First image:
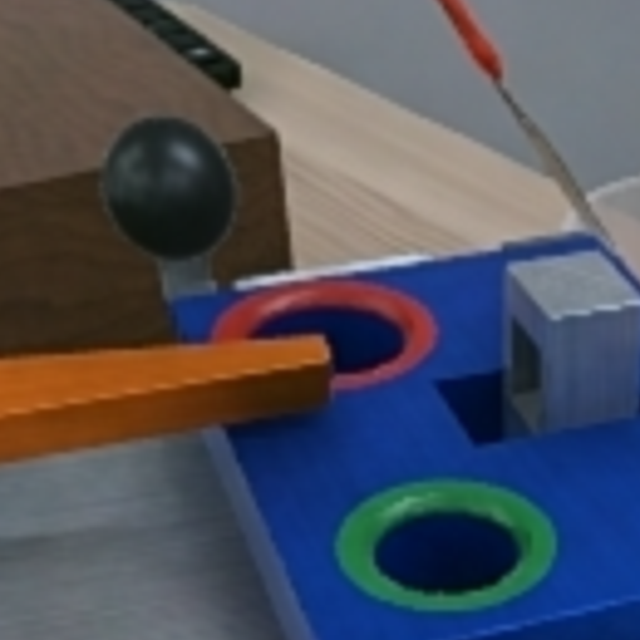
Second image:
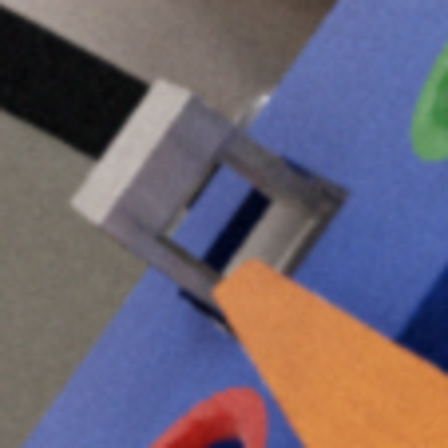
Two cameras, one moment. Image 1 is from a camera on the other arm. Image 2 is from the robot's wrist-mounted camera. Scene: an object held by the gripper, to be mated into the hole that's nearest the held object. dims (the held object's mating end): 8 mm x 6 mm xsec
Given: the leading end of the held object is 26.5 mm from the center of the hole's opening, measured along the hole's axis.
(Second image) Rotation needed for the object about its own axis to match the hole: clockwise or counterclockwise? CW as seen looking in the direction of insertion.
Counterclockwise
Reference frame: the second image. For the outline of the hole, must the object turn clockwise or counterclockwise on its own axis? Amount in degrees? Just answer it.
Counterclockwise, 13°
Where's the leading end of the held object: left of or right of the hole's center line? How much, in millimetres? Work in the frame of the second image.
Left, 5.1 mm
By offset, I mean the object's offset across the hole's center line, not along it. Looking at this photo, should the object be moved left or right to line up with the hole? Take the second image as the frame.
It should be moved right.
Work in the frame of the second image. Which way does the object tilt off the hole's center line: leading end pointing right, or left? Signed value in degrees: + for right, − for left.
0
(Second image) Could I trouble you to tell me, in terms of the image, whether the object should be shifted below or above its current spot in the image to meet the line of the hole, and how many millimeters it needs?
Above, 2.4 mm
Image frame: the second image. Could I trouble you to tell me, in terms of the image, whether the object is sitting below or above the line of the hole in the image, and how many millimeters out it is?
Below, 2.4 mm
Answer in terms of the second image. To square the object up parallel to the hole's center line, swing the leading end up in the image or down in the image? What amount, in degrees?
Up, 1°
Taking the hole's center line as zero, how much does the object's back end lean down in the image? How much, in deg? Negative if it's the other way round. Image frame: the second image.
-1
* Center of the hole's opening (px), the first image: (526, 374)
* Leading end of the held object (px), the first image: (328, 370)
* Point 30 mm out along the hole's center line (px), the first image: (314, 411)
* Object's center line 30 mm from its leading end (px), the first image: (100, 408)
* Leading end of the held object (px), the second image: (257, 306)
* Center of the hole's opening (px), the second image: (237, 228)
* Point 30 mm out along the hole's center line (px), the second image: (324, 284)
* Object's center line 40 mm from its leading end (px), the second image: (400, 402)
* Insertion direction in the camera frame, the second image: [-0.21, -0.19, 0.96]
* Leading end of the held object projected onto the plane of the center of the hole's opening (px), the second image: (187, 254)
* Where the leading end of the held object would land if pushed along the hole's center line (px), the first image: (513, 339)
